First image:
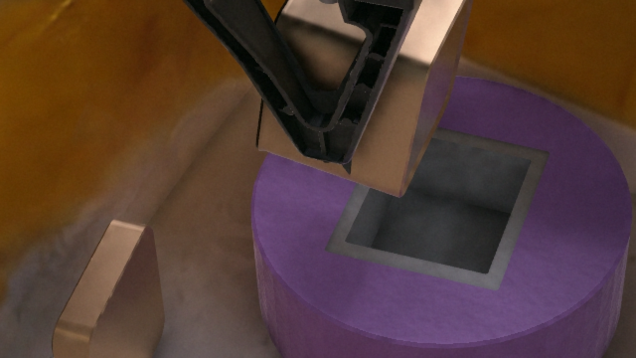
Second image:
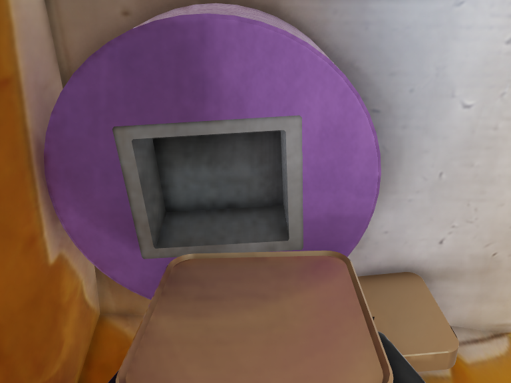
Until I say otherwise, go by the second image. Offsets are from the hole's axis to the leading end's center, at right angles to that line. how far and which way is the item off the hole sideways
15.0 mm right
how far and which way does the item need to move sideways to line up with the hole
15.0 mm left
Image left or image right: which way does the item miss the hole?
Image right
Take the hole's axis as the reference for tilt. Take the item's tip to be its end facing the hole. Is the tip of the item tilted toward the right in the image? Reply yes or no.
yes
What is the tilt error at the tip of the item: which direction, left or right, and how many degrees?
Right, 4°
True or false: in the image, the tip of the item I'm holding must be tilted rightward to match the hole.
False
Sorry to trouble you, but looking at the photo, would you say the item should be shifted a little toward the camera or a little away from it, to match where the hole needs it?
toward
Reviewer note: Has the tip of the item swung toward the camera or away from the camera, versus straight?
The tip has swung 8° away from the camera.
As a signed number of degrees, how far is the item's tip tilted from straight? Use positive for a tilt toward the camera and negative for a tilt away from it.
-8°
